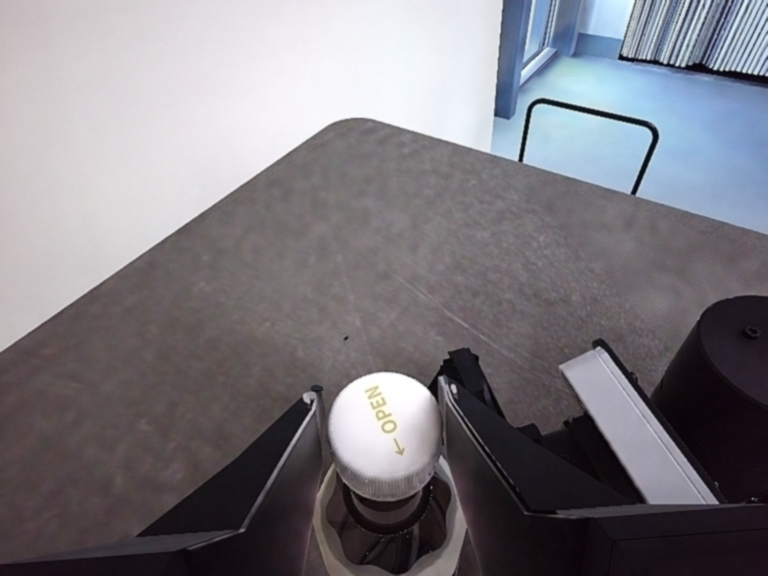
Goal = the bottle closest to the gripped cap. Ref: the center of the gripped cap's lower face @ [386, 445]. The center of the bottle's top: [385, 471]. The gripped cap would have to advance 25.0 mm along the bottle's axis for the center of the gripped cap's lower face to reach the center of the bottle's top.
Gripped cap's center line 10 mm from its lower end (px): [385, 429]
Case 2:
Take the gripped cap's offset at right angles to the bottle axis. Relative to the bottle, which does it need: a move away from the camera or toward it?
away
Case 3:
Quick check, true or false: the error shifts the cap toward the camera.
True
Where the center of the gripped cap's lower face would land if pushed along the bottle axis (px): [390, 476]
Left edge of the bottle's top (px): [347, 476]
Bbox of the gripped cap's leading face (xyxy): [332, 397, 440, 501]
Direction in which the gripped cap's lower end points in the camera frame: [0.04, 0.68, 0.74]
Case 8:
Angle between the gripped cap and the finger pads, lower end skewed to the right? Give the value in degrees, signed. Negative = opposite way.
0
